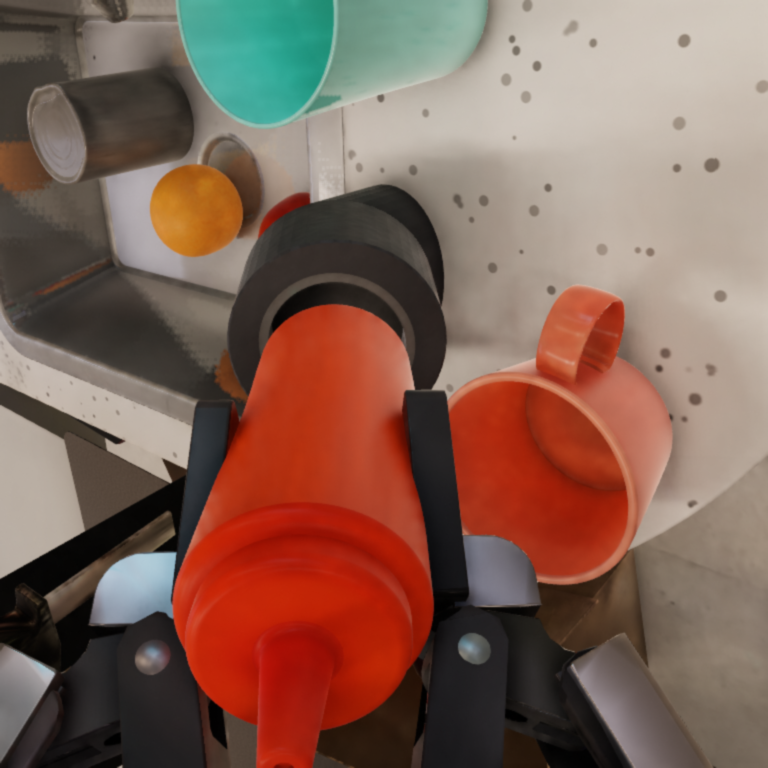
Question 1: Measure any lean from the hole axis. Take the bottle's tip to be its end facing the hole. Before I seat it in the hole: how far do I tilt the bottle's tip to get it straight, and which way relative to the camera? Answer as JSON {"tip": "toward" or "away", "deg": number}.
{"tip": "toward", "deg": 4}
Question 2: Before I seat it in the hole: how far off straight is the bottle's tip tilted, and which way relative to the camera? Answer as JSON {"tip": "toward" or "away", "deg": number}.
{"tip": "away", "deg": 4}
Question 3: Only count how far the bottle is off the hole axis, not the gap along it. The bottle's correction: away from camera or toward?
Away from the camera.
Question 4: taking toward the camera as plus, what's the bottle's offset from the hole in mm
+6 mm
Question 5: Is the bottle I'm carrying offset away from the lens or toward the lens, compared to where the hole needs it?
It's offset toward the lens.
